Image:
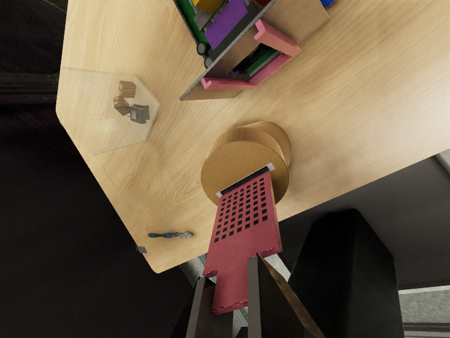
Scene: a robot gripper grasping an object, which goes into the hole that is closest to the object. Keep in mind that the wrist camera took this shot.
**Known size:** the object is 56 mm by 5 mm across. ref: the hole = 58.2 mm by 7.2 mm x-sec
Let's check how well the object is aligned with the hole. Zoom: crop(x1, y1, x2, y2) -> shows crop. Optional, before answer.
crop(120, 78, 380, 338)
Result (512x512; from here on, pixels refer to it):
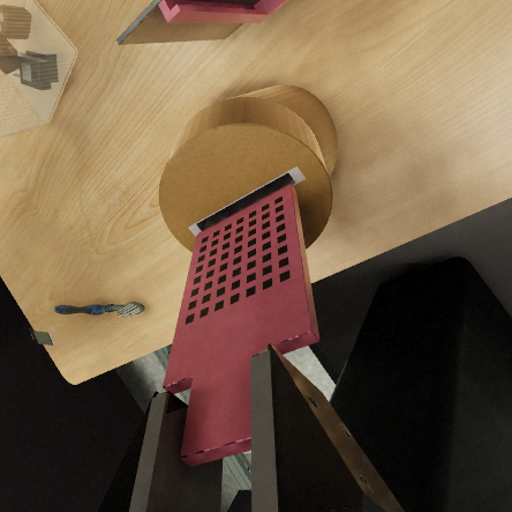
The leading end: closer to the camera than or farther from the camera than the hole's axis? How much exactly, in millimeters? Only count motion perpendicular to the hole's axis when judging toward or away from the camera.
2.6 mm closer
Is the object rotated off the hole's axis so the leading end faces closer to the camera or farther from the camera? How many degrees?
1° farther
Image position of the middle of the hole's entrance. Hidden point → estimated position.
(243, 204)
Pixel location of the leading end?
(243, 211)
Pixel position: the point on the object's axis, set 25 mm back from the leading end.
(242, 243)
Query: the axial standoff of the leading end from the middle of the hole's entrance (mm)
10.3
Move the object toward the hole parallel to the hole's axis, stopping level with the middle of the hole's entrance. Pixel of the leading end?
(244, 200)
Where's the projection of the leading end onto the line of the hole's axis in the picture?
(243, 216)
